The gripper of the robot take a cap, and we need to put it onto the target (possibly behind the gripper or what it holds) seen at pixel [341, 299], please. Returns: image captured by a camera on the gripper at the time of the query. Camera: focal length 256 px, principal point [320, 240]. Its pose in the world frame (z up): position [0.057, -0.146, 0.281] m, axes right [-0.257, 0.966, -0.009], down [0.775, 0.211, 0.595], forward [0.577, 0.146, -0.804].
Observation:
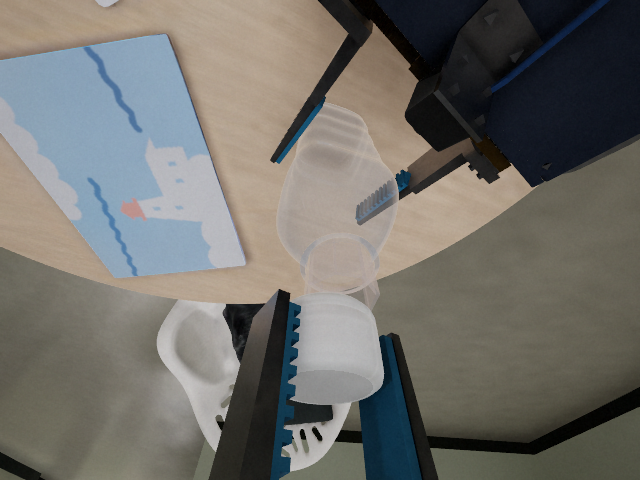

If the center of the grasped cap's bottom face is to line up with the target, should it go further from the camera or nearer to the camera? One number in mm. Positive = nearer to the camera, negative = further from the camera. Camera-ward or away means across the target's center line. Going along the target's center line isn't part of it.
0.5
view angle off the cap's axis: 59 degrees
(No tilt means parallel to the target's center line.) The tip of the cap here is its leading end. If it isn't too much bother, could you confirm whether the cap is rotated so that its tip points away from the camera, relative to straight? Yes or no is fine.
No
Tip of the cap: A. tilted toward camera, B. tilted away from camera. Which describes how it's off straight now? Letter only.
A
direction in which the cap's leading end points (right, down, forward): [0.01, -0.67, 0.74]
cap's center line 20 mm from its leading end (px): [325, 382]
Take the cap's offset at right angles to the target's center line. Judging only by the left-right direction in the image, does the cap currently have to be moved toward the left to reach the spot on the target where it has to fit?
No
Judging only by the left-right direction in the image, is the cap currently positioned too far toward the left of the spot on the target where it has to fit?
Yes
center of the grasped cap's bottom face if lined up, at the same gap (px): [342, 316]
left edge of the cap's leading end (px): [278, 318]
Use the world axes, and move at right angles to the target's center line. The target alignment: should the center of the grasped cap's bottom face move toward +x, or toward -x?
-x
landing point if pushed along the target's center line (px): [324, 300]
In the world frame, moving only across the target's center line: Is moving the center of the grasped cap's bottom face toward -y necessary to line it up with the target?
no
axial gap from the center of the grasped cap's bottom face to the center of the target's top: 7.4 mm
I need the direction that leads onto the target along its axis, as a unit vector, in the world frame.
[0.00, 0.00, -1.00]
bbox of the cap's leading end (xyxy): [277, 289, 372, 340]
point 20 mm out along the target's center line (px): [345, 352]
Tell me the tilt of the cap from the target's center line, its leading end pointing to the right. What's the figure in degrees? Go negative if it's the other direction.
0
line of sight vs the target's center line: 50 degrees
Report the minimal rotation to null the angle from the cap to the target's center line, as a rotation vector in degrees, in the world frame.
[1, -5, 0]
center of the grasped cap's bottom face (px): [324, 317]
